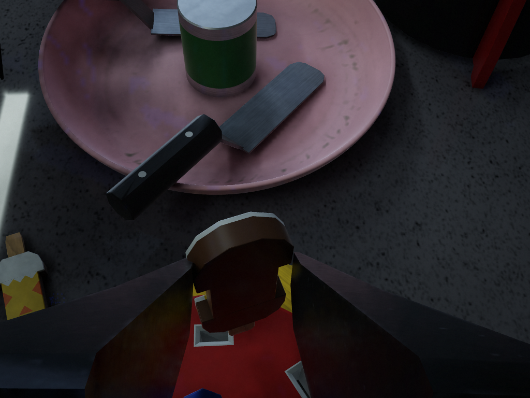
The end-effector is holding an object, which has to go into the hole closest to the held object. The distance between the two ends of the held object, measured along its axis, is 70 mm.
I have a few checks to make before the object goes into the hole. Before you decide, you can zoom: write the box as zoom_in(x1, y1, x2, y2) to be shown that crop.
zoom_in(150, 228, 320, 398)
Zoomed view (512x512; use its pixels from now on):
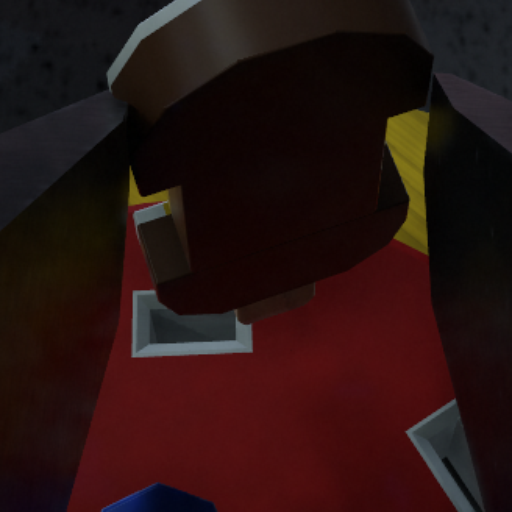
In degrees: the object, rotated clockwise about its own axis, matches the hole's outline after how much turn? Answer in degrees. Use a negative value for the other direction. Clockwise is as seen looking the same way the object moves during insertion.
17
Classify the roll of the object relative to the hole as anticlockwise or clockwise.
Anticlockwise
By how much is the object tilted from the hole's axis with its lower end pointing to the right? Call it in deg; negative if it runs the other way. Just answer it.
-1
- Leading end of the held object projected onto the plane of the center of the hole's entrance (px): (273,335)
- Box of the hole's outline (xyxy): [141, 295, 243, 348]
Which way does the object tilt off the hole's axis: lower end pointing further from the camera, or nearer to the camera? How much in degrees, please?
Nearer, 1°
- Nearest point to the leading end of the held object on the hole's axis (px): (187,295)
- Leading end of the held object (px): (273,310)
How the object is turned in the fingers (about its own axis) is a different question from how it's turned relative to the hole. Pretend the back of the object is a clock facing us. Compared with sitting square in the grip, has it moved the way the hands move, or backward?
It has moved backward, 20°.
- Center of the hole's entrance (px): (192,321)
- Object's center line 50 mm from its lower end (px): (271,116)
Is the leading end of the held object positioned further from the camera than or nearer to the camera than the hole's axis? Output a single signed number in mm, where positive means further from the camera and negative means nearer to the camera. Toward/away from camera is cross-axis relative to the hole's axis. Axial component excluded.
-2.9
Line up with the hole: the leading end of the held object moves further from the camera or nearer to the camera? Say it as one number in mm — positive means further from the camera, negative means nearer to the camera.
2.9
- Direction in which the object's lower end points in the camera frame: [-0.04, 0.54, 0.84]
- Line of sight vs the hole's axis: 19°
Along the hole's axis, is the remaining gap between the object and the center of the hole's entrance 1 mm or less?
No
